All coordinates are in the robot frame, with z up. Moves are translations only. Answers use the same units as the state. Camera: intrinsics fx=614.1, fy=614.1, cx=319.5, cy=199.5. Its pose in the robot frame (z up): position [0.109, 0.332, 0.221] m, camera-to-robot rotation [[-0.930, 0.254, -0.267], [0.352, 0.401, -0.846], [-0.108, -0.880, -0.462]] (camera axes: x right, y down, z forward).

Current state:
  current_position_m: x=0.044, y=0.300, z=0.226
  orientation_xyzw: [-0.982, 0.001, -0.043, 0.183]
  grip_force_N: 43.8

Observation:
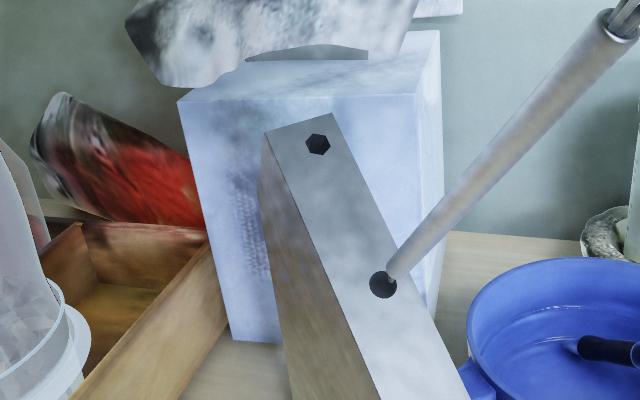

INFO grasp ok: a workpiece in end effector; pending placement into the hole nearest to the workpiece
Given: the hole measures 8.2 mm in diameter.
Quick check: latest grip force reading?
43.8 N
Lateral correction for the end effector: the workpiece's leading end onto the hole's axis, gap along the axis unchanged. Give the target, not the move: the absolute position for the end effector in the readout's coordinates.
x=0.044, y=0.300, z=0.226
